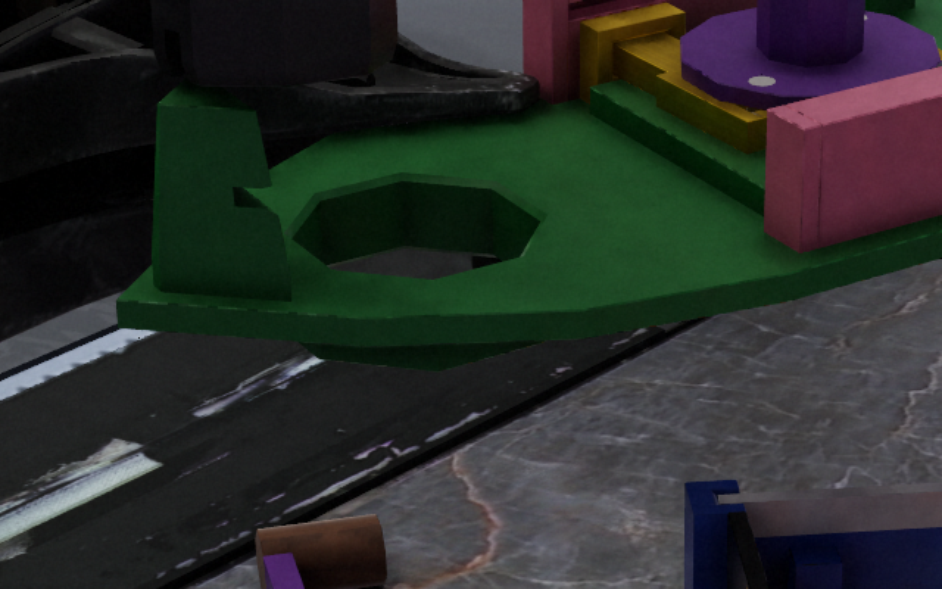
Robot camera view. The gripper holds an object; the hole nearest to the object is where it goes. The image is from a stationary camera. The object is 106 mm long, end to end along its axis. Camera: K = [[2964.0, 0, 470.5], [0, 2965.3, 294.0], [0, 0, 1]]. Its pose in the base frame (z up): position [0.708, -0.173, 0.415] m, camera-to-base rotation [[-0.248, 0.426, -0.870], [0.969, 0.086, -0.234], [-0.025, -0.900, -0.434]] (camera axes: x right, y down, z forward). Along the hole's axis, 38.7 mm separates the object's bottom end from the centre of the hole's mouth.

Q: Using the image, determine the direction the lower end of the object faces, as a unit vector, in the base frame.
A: [0.19, 0.06, -0.98]
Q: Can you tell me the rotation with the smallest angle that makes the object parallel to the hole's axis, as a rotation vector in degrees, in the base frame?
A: [-4, 11, 0]
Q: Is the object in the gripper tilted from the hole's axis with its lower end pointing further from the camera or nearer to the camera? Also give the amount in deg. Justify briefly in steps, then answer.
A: Lower end at (277, 67)
10 mm back along its center line: (274, 12)
If it were straight, that would be at (274, 15)
The difference has a component of 3.8 px further from the camera
At about 1.93 px/mm, that's 3.8 / 1.93 = 2.0 mm
Its tail end leans asin(2.0 / 10) = 12° that way, so its lower end points nearer to the camera
Final answer: 12 deg nearer
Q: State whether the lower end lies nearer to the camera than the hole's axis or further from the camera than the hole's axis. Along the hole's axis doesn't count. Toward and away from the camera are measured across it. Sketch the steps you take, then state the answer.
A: Lower end at (277, 67), hole at (418, 225)
Gap along the axis ≈ 38.7 mm
Pushed straight in, it lands at (288, 260)
Its miss has a component of 29.4 px nearer to the camera
Scale that way ≈ 2.2 px/mm
Offset = 29.4 / 2.2 = 13.4 mm
Final answer: nearer
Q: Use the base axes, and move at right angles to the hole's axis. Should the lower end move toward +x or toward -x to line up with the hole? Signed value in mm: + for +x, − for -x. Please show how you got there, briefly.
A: Move to the right ≈ 24.8 mm, along [-0.30, 0.95, 0.00]
Move further from the camera ≈ 13.3 mm, along [-0.95, -0.30, 0.00]
x: 24.8 × -0.3 + 13.3 × -0.95 = -20.1 mm
Final answer: -20.1
